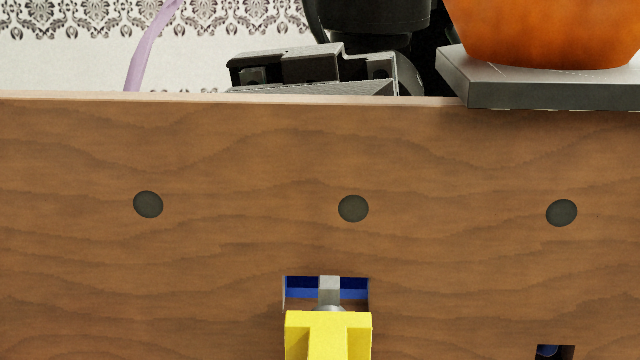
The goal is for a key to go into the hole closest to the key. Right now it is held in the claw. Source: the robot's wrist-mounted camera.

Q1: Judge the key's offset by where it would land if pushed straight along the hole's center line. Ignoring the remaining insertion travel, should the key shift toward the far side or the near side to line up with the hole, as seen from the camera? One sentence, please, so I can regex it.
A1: It should shift toward the far side.
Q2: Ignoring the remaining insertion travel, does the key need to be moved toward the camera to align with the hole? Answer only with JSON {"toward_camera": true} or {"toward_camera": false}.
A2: {"toward_camera": false}
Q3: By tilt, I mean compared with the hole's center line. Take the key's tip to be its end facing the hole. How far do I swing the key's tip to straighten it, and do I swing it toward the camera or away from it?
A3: 6°, away from the camera
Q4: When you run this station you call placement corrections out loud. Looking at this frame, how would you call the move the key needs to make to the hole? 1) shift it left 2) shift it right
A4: 1
